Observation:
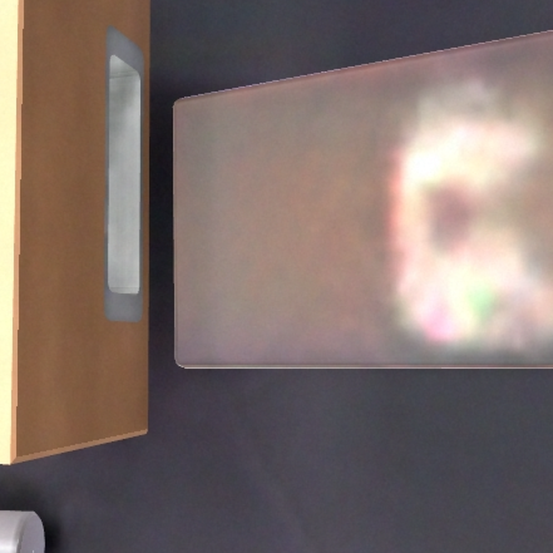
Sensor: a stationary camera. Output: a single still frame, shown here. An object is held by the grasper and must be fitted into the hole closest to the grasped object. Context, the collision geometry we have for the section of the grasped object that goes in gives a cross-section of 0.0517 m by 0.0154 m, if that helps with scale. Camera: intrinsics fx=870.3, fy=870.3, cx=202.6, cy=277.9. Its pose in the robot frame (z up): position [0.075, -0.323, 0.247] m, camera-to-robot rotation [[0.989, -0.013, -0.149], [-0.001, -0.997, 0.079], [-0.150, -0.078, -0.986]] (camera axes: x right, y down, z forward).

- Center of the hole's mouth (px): x=125, y=177
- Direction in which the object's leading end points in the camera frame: [-0.86, 0.05, 0.51]
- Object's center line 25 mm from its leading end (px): x=307, y=225
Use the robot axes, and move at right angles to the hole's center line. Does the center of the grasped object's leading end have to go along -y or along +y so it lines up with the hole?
+y
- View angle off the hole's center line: 65.1°
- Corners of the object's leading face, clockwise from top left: x=169, y=98, x=208, y=116, x=209, y=365, x=169, y=366
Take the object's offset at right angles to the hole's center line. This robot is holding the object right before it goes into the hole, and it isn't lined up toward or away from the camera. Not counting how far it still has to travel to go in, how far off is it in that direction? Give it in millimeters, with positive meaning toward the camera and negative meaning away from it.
+19.3 mm
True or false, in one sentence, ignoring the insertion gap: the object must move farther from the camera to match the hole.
True, it must move farther from the camera.
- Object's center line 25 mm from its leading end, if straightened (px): x=315, y=228
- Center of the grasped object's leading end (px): x=189, y=235
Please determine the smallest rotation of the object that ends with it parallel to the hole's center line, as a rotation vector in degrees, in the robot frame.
[0, 10, 0]
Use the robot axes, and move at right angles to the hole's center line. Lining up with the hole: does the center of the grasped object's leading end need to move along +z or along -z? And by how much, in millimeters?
16.3 mm -z
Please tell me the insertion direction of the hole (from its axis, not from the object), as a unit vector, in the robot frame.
[-0.98, 0.00, -0.20]
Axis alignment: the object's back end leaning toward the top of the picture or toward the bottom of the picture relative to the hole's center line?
Up
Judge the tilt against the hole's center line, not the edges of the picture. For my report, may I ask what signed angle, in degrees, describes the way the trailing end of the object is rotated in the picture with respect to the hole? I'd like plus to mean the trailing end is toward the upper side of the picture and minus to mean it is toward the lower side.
+2.1°
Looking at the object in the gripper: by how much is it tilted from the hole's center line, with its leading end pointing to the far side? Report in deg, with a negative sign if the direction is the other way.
10.2
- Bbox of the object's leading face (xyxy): [169, 98, 209, 366]
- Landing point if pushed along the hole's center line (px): x=89, y=239
